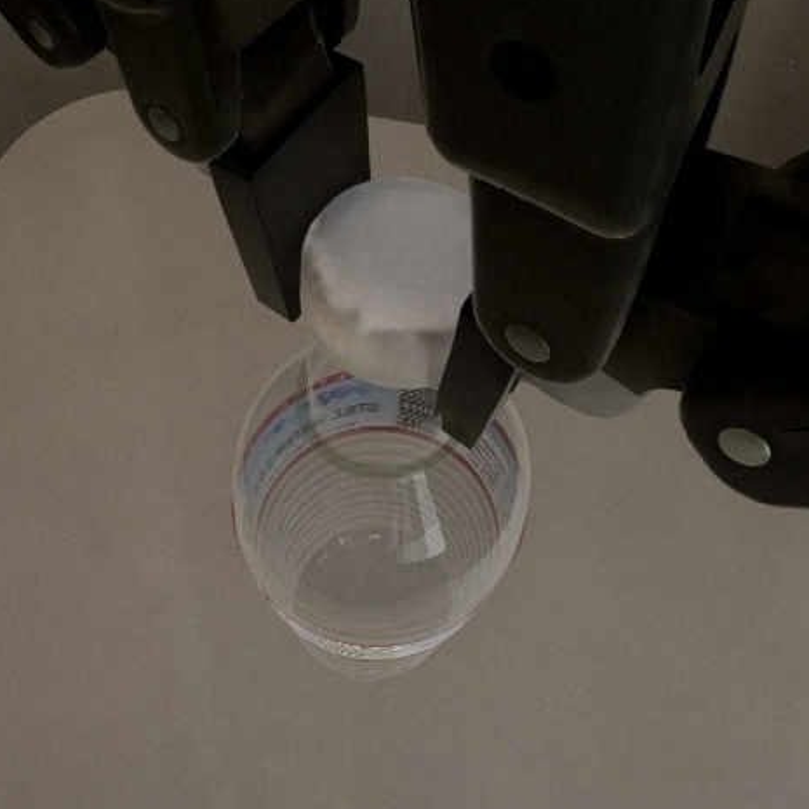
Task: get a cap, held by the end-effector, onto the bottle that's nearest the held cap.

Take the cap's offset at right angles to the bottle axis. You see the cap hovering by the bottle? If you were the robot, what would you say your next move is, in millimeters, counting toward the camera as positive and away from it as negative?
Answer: +7.8 mm
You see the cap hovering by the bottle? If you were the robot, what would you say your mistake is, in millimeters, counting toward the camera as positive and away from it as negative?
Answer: -7.8 mm
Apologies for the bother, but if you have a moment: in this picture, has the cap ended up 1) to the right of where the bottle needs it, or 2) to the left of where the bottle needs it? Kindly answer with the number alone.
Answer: 1
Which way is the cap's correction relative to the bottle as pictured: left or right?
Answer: Left
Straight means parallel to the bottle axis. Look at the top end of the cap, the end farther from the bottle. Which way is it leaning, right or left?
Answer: Right
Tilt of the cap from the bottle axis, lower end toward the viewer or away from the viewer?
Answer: Away
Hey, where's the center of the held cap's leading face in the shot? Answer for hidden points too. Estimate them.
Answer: [400, 300]
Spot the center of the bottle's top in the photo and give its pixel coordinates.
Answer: [386, 357]
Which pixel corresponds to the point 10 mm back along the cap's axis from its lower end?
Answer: [408, 256]
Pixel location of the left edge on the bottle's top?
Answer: [305, 354]
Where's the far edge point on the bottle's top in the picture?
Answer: [389, 292]
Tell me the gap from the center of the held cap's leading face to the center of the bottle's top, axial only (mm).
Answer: 2.9 mm
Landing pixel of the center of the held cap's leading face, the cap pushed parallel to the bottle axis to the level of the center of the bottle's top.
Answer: [400, 311]
